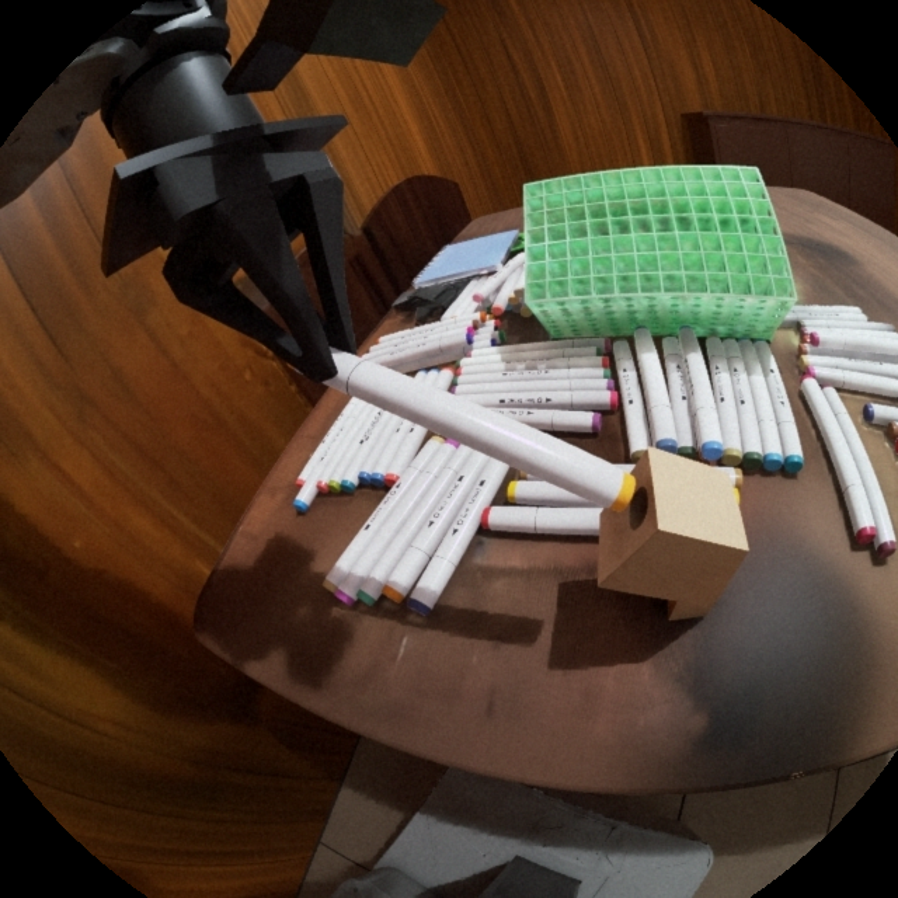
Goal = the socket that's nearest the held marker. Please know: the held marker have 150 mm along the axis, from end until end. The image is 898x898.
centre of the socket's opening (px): [638, 508]
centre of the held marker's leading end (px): [627, 494]
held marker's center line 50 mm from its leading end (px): [505, 439]
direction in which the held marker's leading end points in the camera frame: [0.89, 0.40, -0.20]
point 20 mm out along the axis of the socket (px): [591, 495]
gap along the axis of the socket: 6.6 mm
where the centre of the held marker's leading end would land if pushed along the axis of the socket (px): [642, 498]
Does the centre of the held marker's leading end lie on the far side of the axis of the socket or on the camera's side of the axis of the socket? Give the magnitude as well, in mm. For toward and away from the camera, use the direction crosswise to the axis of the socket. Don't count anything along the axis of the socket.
camera's side, 1.7 mm
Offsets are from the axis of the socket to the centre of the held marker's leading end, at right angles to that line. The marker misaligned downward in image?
No
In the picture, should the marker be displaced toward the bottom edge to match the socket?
Yes
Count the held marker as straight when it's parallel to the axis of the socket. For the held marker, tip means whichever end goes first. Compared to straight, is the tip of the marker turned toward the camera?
Yes
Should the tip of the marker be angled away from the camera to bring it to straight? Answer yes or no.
yes
